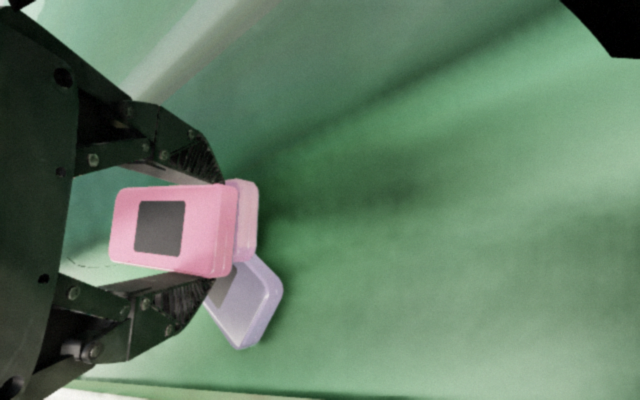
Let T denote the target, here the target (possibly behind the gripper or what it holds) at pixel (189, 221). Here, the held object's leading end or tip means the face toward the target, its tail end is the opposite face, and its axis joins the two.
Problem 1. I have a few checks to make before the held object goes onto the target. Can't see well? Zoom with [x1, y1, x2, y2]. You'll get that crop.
[90, 140, 310, 360]
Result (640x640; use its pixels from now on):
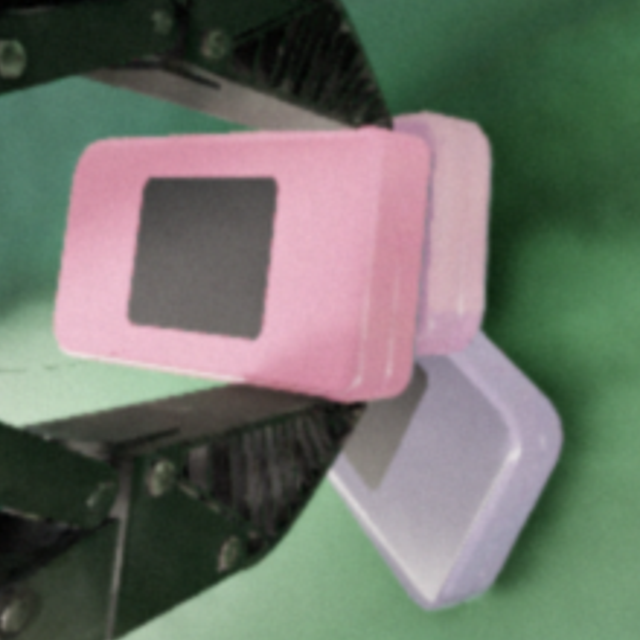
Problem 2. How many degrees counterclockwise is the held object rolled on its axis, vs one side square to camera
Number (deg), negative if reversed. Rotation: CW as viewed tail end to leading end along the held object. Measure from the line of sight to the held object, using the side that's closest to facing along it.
0
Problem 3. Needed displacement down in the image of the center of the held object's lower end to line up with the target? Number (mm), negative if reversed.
-6
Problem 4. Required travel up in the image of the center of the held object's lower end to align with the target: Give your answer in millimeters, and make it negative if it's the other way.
6
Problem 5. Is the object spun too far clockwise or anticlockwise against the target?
clockwise
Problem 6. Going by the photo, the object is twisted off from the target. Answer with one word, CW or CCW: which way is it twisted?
CW
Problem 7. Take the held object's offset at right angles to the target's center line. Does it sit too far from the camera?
No.
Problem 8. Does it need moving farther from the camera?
Yes.
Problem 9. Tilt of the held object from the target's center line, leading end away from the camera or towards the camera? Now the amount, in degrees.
away, 7 deg
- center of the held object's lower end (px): (259, 257)
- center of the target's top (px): (290, 236)
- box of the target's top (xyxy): [171, 106, 443, 359]
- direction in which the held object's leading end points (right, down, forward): [0.47, 0.13, 0.87]
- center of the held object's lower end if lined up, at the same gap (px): (256, 233)
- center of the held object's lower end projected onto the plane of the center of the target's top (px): (293, 259)
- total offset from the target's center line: 6 mm
